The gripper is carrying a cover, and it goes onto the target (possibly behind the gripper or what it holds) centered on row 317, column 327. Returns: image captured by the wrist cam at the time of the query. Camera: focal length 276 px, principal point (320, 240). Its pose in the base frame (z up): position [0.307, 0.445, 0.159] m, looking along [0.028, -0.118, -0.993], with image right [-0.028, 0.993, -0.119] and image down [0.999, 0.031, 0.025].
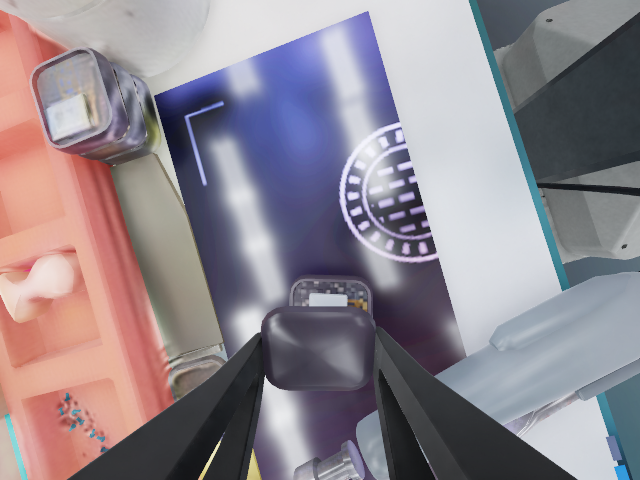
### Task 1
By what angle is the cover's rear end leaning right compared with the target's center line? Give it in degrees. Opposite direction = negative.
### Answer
10
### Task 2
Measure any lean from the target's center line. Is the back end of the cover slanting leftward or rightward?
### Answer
It slants rightward.
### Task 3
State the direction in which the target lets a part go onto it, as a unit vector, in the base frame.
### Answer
[0.00, 0.00, -1.00]
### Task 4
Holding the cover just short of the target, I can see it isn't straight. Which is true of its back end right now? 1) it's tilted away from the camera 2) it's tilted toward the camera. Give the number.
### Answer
1
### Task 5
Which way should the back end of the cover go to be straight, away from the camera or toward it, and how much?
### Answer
Toward the camera, 12 degrees.
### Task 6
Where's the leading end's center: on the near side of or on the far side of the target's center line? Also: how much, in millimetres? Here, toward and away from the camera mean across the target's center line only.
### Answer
near side, 0.4 mm
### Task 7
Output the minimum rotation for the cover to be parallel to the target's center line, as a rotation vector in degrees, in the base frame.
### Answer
[7, -14, 0]
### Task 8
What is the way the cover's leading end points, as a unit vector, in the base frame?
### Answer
[-0.24, -0.12, -0.96]
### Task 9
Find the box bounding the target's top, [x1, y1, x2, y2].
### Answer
[307, 293, 347, 342]
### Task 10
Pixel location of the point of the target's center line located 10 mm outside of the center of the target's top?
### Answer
(325, 324)
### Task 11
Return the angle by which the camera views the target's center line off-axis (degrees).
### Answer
18°
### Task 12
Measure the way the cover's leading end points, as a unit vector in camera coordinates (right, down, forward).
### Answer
[0.01, -0.27, 0.96]
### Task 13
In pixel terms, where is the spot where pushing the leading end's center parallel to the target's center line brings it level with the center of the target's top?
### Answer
(327, 316)
